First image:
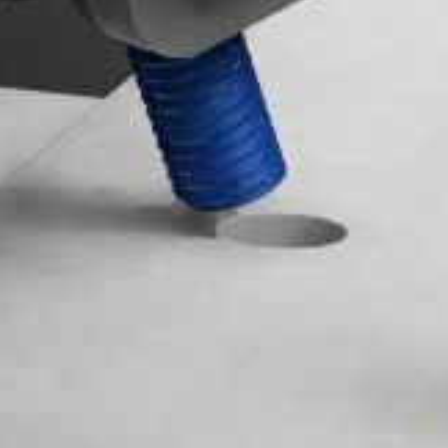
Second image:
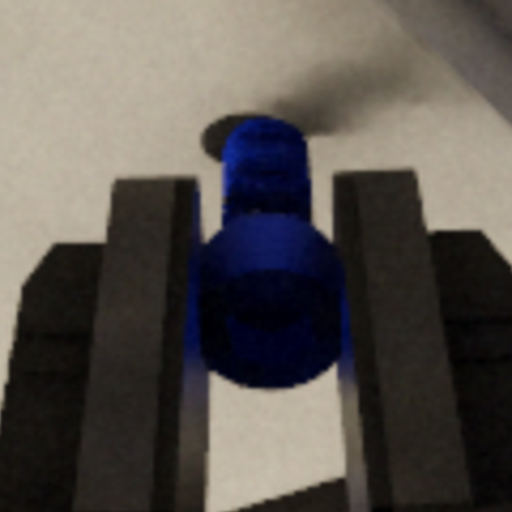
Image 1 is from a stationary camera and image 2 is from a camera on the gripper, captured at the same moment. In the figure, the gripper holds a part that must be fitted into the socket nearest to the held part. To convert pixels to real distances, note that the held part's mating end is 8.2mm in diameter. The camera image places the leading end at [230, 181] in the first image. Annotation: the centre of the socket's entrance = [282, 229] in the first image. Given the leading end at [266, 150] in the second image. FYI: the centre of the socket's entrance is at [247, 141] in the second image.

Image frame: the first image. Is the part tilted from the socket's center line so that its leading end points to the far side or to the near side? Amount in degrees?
15 degrees to the far side

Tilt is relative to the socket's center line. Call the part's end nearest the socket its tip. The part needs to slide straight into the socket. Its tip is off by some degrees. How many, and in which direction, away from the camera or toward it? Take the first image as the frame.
15 degrees, away from the camera.

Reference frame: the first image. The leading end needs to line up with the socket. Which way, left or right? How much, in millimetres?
4 mm right

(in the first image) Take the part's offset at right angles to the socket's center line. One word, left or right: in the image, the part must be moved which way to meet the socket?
right

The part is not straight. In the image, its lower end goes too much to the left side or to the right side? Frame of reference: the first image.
right

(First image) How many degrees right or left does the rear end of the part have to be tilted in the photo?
18° right.
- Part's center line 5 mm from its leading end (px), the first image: [211, 122]
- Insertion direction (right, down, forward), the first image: [-0.06, 0.96, 0.28]
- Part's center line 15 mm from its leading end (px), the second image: [268, 238]
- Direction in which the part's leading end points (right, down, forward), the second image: [-0.08, -0.49, 0.87]
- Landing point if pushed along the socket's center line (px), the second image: [265, 121]
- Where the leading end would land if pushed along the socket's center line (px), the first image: [228, 229]

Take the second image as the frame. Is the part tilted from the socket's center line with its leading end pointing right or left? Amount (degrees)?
0 degrees

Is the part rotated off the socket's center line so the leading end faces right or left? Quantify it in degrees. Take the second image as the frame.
0 degrees
